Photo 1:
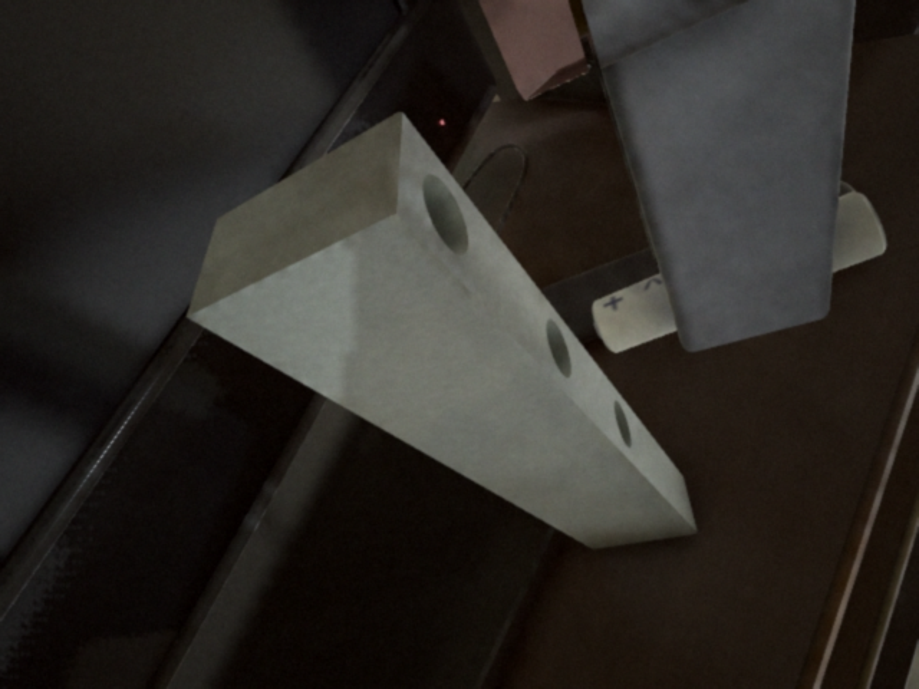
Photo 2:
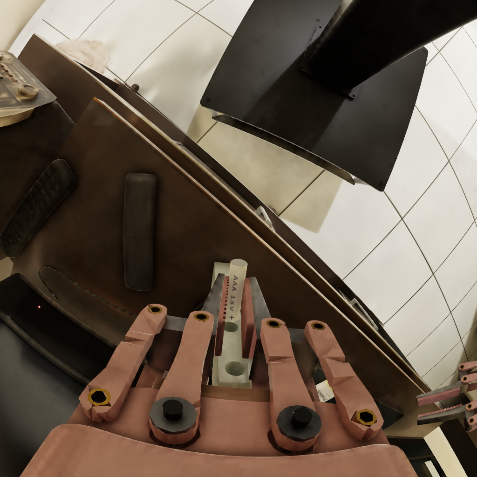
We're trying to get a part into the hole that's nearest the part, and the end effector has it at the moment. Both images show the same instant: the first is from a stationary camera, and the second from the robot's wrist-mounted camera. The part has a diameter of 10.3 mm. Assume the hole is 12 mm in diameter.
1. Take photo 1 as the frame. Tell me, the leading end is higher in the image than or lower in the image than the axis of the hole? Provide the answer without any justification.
Higher

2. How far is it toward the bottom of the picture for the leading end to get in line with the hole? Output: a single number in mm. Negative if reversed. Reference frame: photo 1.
+1

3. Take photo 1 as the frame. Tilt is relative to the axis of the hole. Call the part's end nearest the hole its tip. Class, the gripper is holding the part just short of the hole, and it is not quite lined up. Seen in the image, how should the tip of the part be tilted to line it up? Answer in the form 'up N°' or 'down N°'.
up 4°
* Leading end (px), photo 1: [598, 329]
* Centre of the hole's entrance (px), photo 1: [559, 348]
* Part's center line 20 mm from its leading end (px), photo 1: [707, 286]
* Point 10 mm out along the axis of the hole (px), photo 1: [608, 332]
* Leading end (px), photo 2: [231, 318]
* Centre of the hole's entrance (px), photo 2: [230, 326]
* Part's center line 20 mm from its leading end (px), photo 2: [234, 295]
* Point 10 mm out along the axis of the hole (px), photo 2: [231, 315]
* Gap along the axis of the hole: 8 mm
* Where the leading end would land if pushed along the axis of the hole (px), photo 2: [229, 328]
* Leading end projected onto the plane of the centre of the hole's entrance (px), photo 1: [555, 343]

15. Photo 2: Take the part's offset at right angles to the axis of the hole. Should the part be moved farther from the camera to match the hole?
Yes
